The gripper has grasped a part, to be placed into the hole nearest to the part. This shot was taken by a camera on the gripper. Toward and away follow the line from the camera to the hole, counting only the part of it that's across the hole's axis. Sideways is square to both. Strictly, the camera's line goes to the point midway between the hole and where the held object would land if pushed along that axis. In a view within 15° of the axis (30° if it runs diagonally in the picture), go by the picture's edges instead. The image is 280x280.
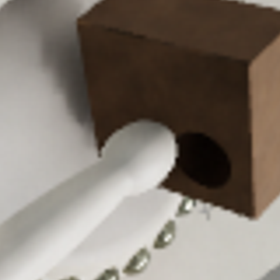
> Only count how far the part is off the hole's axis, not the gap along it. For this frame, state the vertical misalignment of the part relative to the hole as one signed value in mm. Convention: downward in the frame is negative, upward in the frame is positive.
+9.6 mm
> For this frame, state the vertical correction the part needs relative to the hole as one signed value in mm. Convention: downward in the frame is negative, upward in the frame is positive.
-9.6 mm
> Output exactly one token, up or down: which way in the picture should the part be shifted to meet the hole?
down
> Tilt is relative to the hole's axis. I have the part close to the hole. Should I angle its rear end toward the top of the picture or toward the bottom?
Bottom
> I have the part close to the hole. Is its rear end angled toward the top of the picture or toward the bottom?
Top
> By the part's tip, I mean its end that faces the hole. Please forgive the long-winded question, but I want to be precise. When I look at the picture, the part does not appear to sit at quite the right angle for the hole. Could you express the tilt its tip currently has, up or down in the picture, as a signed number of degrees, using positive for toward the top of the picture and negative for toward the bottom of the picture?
-5°
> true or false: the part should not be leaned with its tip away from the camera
false
